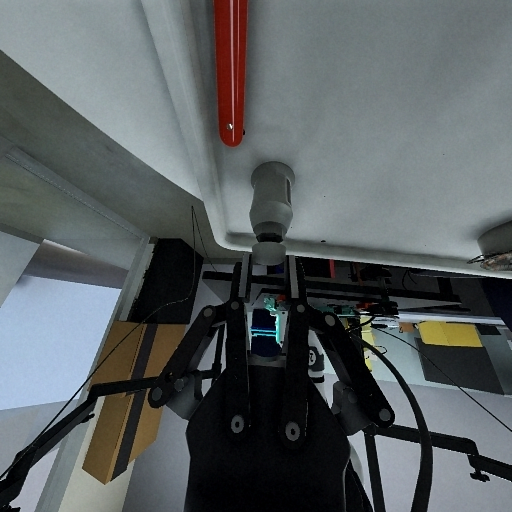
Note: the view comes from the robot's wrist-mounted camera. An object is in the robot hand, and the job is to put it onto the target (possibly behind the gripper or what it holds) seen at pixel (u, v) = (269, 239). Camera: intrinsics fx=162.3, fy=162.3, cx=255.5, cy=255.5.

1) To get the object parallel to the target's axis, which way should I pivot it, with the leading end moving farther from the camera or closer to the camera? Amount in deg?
0.3° farther
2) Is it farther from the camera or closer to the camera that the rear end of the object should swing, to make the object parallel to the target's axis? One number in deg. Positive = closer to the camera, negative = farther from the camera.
0.3
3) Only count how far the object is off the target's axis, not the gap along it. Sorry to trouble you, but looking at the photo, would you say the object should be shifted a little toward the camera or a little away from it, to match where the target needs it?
toward
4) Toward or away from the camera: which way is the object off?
Away from the camera
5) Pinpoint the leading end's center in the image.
(268,249)
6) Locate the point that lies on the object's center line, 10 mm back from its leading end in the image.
(268,260)
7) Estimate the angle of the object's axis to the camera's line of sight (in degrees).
65.4
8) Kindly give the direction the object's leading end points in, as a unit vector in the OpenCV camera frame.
[0.06, -0.92, 0.38]
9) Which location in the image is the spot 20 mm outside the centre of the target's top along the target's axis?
(268,260)
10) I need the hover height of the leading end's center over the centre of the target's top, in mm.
8.5
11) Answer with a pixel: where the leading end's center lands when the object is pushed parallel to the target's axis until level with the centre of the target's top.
(269,240)
